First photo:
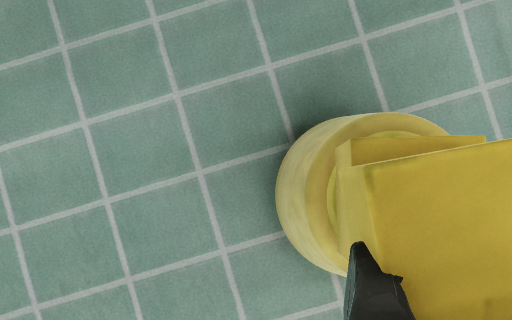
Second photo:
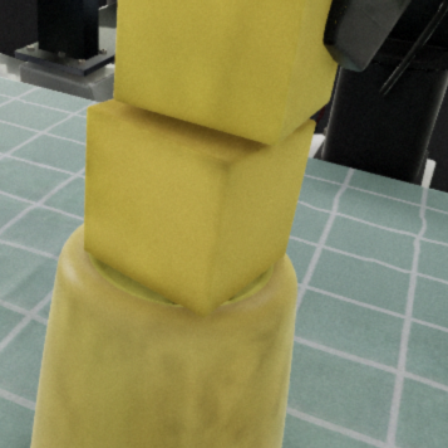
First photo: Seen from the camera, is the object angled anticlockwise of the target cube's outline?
Yes
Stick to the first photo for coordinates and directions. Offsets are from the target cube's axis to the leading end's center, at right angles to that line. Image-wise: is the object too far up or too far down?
Too far down
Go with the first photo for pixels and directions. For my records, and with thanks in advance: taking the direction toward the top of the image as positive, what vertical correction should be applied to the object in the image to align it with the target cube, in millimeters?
+5.5 mm
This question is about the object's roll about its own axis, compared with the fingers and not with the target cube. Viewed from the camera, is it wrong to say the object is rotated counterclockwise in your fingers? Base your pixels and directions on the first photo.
No
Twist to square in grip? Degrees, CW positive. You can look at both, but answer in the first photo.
+12°
